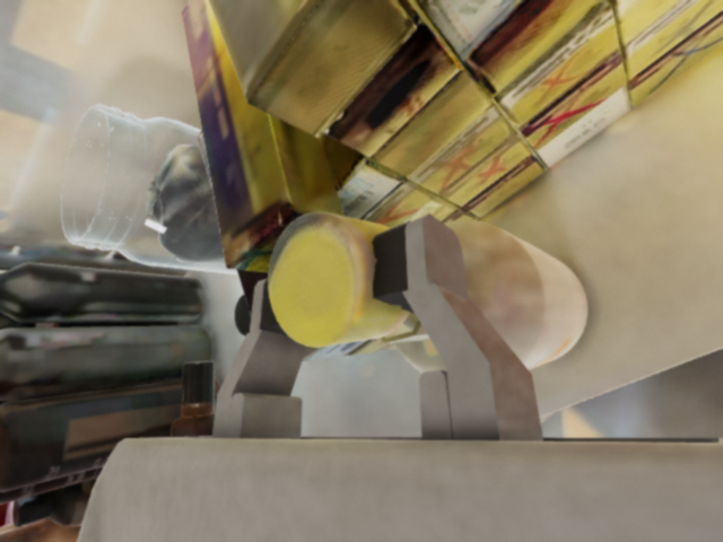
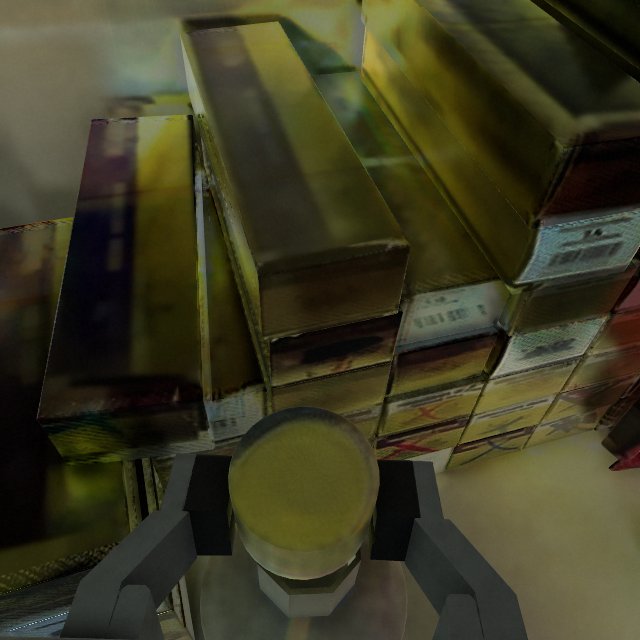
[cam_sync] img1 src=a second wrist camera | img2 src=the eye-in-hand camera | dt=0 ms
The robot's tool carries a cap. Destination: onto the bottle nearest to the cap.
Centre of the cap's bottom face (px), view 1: (369, 280)
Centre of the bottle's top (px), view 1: (390, 296)
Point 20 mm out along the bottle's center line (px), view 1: (348, 293)
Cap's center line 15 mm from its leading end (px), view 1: (335, 279)
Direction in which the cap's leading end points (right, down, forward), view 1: [0.62, 0.04, 0.78]
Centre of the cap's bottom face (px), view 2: (303, 510)
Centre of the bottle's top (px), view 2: (308, 539)
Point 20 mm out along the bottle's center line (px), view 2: (310, 508)
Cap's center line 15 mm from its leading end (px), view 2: (303, 487)
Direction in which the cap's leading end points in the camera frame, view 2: [-0.03, 0.61, 0.79]
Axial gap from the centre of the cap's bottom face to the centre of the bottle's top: 7.2 mm
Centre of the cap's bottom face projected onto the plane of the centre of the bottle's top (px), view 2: (302, 521)
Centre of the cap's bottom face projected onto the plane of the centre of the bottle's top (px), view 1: (383, 282)
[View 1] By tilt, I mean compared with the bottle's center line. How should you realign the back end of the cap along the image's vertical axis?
Tilt it up
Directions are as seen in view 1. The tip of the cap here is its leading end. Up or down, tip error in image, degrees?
Up 3°
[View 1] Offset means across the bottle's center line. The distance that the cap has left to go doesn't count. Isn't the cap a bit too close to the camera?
No
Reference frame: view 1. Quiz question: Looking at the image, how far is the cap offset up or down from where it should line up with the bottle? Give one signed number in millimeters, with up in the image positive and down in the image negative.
+4.1 mm
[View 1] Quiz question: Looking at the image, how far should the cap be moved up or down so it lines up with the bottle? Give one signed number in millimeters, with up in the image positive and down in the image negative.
-4.1 mm
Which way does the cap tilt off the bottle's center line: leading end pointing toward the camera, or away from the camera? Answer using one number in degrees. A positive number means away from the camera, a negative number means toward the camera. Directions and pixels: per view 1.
1
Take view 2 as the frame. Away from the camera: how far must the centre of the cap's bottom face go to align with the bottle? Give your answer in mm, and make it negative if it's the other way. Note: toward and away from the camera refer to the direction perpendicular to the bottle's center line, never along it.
-4.8
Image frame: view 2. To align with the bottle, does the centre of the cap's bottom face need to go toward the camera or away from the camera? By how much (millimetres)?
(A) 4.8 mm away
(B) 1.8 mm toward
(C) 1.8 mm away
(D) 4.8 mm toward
D
